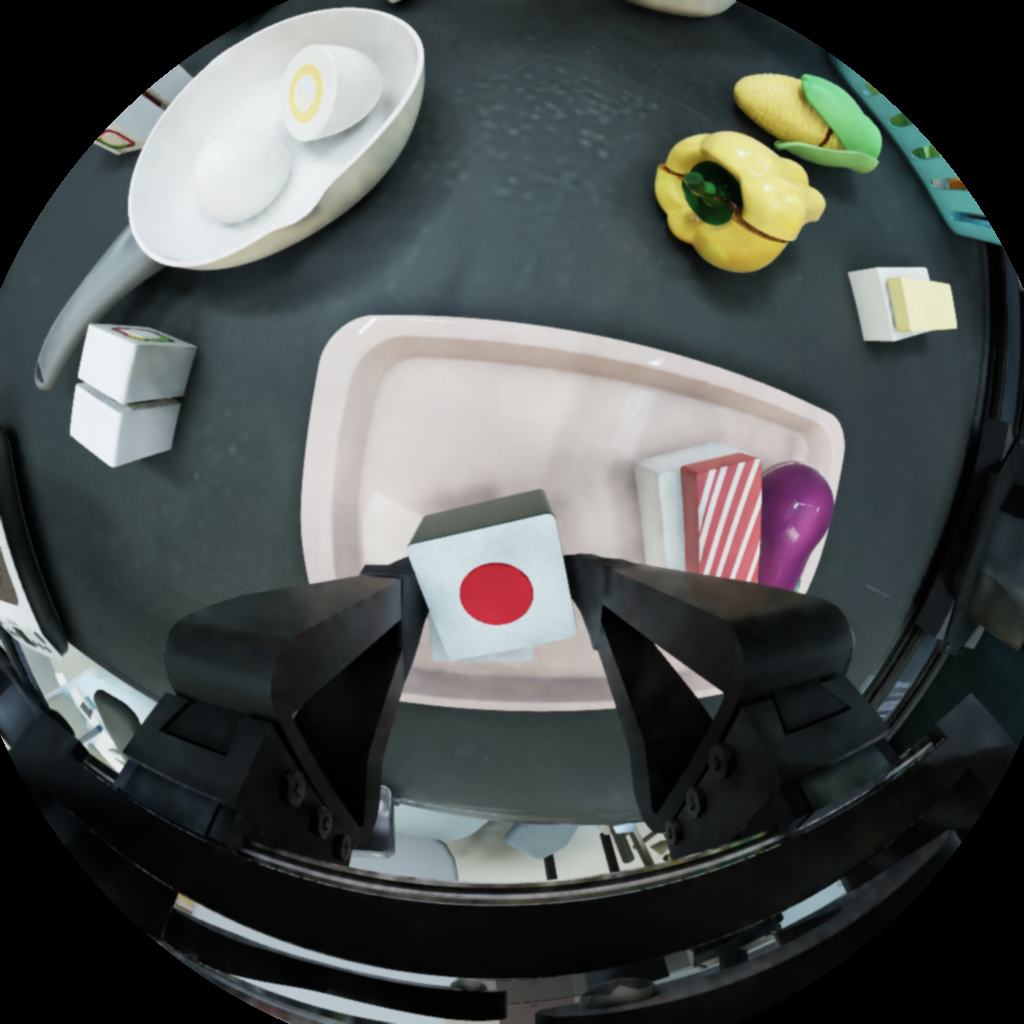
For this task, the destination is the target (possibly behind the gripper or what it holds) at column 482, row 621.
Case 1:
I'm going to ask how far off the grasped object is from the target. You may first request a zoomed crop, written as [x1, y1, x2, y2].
[250, 330, 690, 770]
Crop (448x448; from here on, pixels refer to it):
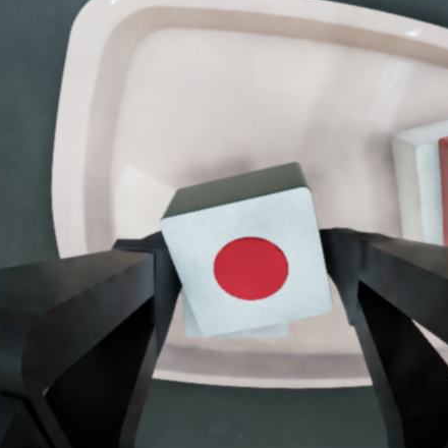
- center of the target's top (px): [237, 296]
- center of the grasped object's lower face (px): [251, 232]
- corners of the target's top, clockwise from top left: [177, 245], [297, 246], [289, 338], [184, 338]
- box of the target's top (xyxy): [177, 245, 297, 338]
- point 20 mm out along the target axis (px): [238, 335]
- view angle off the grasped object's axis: 26°
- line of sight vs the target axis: 34°
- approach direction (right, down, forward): [-0.08, -0.31, 0.95]
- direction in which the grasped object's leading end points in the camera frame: [-0.03, -0.33, 0.94]
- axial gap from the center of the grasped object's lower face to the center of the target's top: 2.8 mm
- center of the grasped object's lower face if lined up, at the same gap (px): [237, 301]
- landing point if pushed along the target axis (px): [251, 228]

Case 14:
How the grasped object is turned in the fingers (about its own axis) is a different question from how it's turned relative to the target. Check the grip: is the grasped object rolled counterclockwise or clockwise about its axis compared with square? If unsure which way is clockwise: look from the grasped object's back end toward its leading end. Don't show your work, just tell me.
counterclockwise

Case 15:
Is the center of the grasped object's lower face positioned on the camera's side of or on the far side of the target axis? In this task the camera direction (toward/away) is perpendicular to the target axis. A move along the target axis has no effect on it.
camera's side

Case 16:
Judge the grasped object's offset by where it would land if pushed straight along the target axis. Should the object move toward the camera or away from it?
away

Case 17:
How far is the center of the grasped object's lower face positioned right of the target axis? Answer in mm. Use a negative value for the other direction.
5.6

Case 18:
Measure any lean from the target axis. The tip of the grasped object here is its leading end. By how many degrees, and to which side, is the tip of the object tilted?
3° to the right

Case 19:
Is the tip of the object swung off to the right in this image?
Yes.

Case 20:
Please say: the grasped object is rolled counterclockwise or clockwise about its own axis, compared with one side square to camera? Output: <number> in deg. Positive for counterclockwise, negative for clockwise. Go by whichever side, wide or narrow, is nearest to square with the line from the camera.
15

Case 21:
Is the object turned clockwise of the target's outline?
No.

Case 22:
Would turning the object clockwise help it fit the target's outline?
Yes.
